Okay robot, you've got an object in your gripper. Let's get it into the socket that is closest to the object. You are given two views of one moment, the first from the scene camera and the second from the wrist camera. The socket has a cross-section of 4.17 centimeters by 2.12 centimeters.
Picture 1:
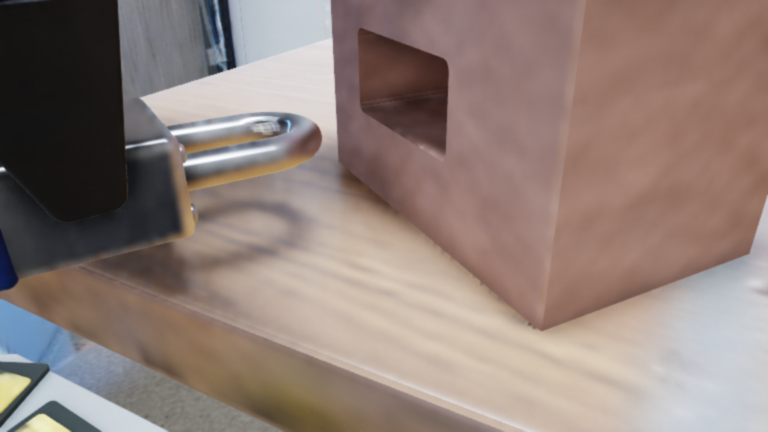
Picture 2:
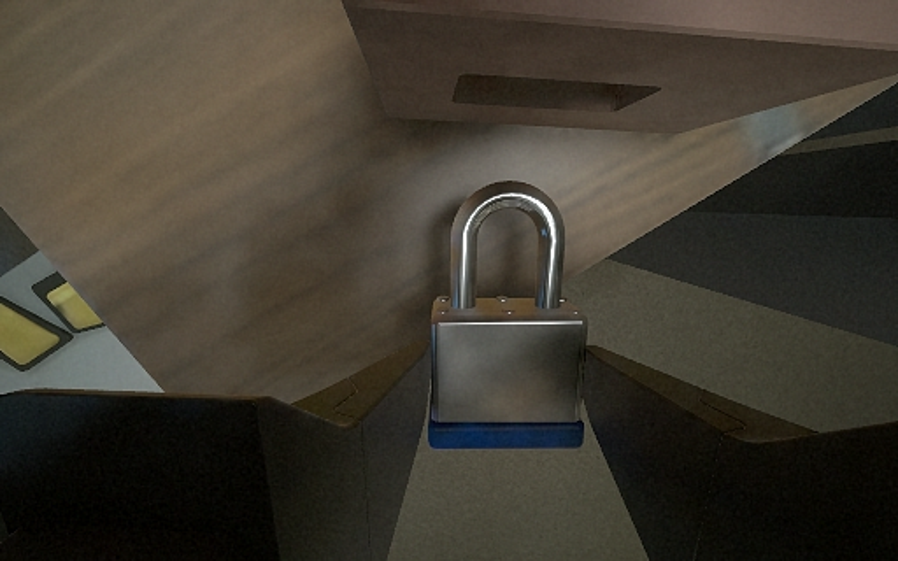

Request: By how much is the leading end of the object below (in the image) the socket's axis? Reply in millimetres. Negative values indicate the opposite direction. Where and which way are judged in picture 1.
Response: 6.0

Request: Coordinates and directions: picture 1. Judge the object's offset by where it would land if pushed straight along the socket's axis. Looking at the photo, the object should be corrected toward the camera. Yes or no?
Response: Yes

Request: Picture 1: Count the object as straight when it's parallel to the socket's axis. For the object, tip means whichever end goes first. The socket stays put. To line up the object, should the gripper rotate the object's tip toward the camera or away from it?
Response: Rotate the tip 2° toward the camera.

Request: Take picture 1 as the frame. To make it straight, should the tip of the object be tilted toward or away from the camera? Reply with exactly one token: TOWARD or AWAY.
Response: TOWARD

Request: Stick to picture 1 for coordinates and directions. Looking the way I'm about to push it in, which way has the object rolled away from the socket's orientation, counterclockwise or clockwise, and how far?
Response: Counterclockwise, 4°.

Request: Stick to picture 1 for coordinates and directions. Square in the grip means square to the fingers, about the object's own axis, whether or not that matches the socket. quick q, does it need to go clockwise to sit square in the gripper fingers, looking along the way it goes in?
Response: no

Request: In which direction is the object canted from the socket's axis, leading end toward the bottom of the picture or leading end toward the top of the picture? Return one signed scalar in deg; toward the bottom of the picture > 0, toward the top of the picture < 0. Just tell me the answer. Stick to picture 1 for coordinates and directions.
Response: -1
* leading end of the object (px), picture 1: (316, 129)
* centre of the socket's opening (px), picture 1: (397, 89)
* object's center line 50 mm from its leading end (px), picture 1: (76, 175)
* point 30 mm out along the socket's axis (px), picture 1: (269, 108)
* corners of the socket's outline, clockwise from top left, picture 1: (357, 26), (449, 60), (445, 163), (360, 110)
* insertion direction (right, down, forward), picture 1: [0.89, -0.22, 0.40]
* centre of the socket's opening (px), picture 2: (547, 95)
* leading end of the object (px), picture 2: (509, 180)
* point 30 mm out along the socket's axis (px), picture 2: (535, 230)
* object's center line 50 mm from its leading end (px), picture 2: (503, 363)
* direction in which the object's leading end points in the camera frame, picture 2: [0.00, -0.98, -0.21]
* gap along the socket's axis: 18.1 mm
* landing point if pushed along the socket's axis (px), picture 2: (515, 104)
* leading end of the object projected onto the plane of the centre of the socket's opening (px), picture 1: (387, 117)
